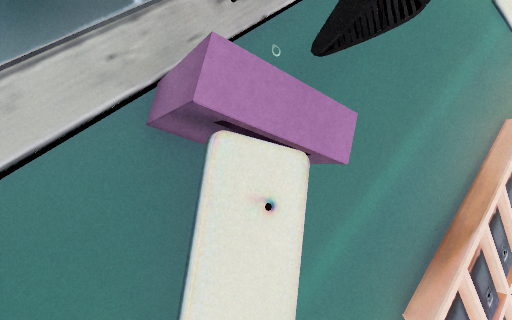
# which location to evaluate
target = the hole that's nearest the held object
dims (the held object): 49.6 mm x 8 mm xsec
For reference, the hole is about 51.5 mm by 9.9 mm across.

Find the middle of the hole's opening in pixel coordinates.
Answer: (266, 140)
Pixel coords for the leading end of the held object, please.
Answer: (263, 142)
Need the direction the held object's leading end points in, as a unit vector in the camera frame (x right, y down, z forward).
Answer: [0.13, -0.97, 0.18]
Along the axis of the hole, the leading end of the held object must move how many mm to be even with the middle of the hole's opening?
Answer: 3 mm
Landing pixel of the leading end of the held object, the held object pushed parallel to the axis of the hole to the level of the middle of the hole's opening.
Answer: (264, 135)
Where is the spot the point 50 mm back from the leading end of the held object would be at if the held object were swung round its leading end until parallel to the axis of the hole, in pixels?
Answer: (236, 256)
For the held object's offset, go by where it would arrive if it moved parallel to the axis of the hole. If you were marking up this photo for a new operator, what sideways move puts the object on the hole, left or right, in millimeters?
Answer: Right, 1 mm
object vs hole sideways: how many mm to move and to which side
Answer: 1 mm, right
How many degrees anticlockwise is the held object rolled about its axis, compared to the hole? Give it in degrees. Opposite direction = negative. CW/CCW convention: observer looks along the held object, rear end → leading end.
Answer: 3.8
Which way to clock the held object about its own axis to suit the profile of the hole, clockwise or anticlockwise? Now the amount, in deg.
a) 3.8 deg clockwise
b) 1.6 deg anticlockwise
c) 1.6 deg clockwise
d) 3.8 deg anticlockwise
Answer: a
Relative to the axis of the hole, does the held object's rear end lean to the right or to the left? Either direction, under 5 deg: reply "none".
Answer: right
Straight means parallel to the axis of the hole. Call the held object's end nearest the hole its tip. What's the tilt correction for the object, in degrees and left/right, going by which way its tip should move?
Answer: 6.0° right
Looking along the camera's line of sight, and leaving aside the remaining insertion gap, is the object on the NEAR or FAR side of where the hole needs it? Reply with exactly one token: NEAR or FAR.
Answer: NEAR
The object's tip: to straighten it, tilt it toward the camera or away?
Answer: Toward, by 2.2°.
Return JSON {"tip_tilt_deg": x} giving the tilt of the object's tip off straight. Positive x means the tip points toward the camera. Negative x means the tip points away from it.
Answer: {"tip_tilt_deg": -2.2}
